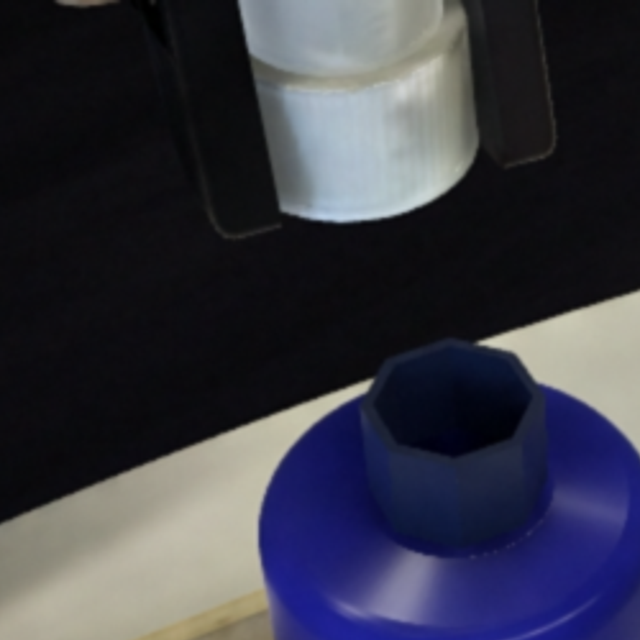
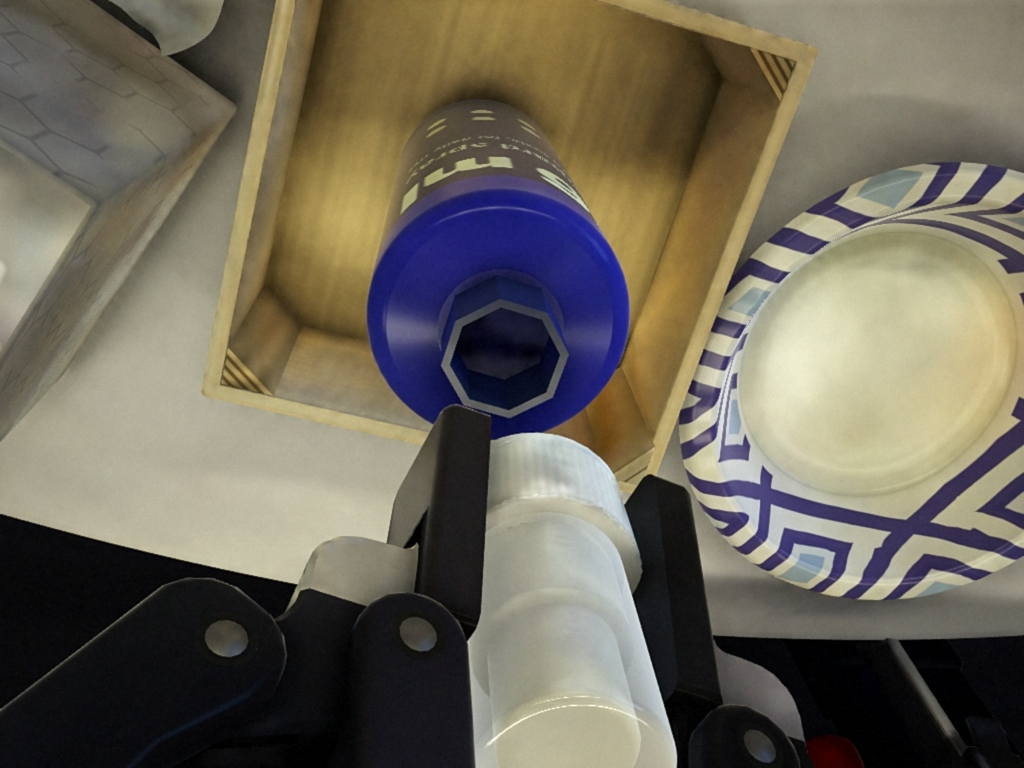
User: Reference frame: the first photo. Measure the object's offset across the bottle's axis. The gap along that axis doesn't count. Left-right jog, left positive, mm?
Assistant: -8.9 mm
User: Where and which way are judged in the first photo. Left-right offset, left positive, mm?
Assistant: 8.9 mm
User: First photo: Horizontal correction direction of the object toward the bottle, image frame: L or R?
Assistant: R
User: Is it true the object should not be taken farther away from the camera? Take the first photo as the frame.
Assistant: Yes
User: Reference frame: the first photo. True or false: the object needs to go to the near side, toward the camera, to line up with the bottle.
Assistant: True
